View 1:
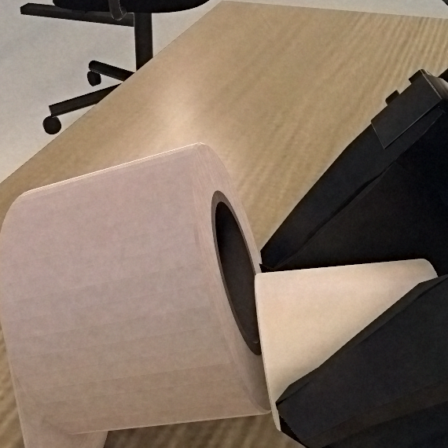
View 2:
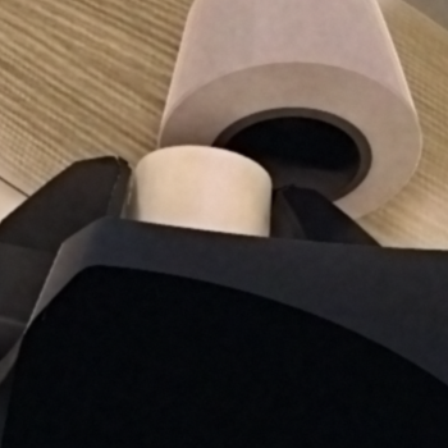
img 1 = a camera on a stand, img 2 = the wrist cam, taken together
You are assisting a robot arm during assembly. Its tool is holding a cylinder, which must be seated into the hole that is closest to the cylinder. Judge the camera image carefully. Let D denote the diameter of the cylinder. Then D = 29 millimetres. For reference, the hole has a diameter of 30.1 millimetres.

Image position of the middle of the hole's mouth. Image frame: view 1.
[239, 270]
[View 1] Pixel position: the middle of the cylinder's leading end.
[266, 349]
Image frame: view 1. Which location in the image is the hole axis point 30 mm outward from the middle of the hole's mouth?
[391, 240]
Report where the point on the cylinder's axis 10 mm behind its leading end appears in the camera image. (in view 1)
[321, 346]
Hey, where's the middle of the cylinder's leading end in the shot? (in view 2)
[203, 179]
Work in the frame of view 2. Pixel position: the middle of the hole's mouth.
[290, 166]
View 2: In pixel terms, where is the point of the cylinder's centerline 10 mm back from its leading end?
[197, 223]
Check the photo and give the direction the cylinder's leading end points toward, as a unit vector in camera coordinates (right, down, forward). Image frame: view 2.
[0.13, -0.84, 0.53]
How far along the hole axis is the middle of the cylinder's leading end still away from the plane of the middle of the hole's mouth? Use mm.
3 mm
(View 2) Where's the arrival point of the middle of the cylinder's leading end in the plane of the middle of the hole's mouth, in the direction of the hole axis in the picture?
[205, 167]
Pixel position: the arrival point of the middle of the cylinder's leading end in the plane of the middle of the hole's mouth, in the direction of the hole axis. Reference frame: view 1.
[249, 352]
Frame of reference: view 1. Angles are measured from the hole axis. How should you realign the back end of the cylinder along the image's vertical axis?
Tilt it up
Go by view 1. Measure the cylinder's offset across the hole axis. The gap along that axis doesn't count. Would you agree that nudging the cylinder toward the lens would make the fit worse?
Yes
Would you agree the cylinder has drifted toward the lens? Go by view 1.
Yes
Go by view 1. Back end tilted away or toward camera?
away
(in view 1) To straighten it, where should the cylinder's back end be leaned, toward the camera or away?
It should be leaned toward the camera.
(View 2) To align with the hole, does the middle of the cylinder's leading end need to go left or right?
right
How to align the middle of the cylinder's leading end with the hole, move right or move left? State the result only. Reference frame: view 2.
right
